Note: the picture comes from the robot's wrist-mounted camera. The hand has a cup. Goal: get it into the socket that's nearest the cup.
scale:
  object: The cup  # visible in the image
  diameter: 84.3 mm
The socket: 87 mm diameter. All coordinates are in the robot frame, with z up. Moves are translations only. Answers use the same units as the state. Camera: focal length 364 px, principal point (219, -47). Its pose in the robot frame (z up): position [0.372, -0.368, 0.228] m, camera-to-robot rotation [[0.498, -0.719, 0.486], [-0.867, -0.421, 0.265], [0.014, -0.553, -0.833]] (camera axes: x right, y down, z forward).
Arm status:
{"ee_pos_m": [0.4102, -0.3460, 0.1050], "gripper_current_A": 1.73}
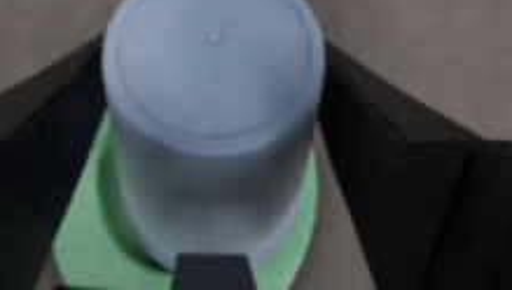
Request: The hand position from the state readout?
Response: [0.4102, -0.3460, 0.1050]
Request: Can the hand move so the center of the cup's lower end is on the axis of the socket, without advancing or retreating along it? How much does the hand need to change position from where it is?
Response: [-0.0075, 0.0122, 0.0000]
